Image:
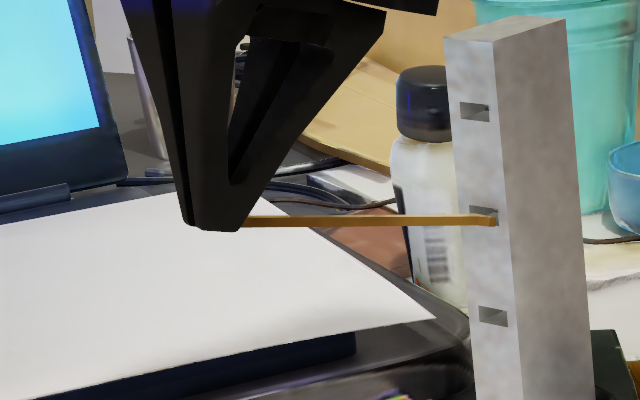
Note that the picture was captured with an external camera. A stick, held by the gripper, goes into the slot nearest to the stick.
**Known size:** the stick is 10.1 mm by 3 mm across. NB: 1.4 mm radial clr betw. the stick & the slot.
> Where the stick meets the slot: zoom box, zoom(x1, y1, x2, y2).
zoom(400, 170, 570, 340)
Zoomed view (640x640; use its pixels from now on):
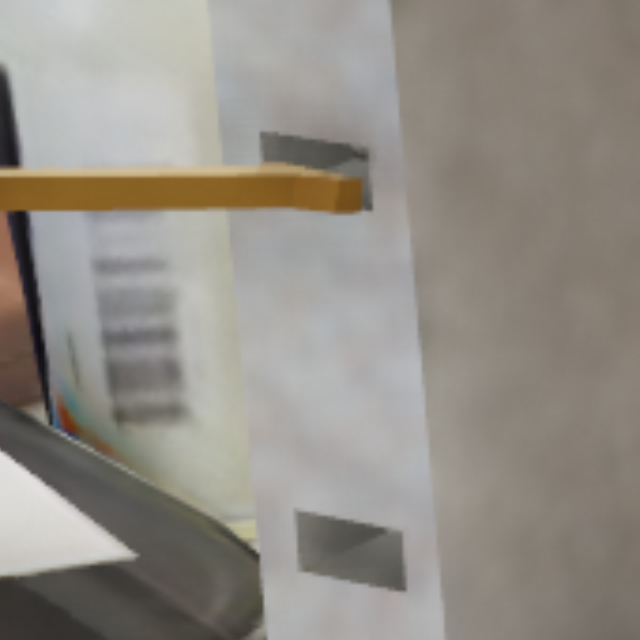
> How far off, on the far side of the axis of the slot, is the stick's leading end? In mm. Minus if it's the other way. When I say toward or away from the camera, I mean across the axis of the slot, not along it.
-3.1
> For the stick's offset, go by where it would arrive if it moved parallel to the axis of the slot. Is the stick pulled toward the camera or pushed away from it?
pulled
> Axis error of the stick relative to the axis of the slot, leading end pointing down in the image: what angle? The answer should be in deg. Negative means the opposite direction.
+15
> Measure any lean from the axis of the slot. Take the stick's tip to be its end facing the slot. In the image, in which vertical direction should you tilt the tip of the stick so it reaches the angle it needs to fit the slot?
Up
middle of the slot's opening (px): (315, 170)
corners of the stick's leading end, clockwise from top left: (284, 163), (364, 179), (361, 213), (281, 196)
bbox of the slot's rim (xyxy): [258, 130, 374, 211]
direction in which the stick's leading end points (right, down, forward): [0.76, 0.00, 0.65]
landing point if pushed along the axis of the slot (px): (346, 179)
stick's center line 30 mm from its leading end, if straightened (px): (89, 279)
